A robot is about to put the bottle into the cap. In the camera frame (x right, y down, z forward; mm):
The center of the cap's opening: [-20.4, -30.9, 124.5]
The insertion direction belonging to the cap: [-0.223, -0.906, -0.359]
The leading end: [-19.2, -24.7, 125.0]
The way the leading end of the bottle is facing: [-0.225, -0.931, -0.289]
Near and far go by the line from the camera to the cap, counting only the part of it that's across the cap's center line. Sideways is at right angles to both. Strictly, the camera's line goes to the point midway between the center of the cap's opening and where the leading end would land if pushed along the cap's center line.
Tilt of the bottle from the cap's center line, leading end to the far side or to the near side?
far side

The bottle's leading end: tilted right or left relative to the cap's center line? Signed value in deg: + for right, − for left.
1

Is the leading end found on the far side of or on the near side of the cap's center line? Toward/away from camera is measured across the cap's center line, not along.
near side
